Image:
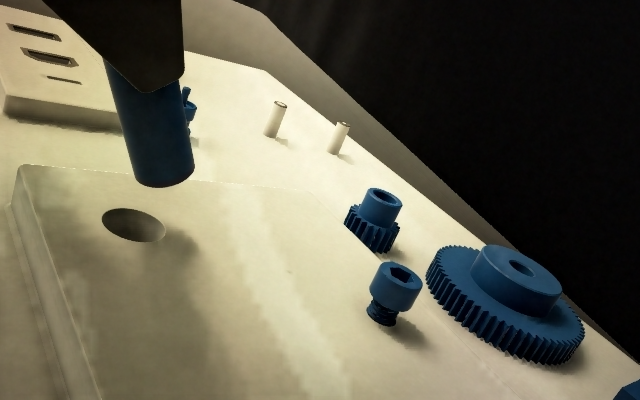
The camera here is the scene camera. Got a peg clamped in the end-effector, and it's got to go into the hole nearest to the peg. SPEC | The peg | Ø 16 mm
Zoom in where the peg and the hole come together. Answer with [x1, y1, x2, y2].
[30, 30, 290, 290]
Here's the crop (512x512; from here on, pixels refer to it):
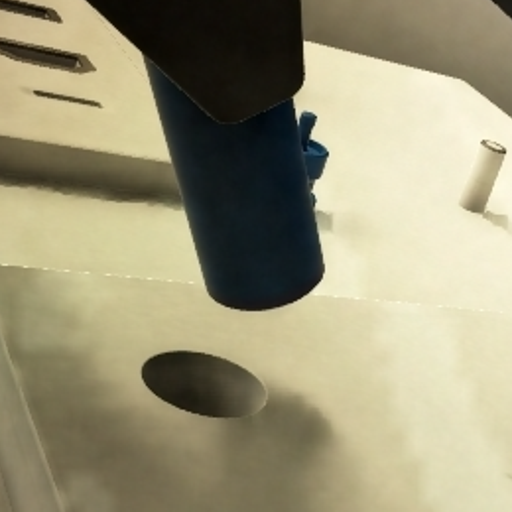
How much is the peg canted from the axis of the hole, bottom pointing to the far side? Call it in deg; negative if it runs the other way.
14
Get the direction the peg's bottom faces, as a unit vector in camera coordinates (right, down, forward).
[0.02, 0.78, 0.63]
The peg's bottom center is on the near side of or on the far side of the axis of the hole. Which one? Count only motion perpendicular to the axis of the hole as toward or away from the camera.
far side
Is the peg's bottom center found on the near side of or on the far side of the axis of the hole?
far side
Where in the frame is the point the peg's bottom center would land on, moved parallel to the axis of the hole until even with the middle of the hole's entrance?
[235, 375]
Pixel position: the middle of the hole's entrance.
[205, 382]
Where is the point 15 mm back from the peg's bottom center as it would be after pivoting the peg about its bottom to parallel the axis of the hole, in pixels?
[297, 178]
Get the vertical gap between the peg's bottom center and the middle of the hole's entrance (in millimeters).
16 mm
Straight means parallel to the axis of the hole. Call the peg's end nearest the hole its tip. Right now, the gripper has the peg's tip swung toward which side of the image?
Right
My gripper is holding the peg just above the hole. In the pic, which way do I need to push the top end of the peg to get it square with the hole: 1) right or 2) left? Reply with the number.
1
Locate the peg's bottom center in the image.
[266, 277]
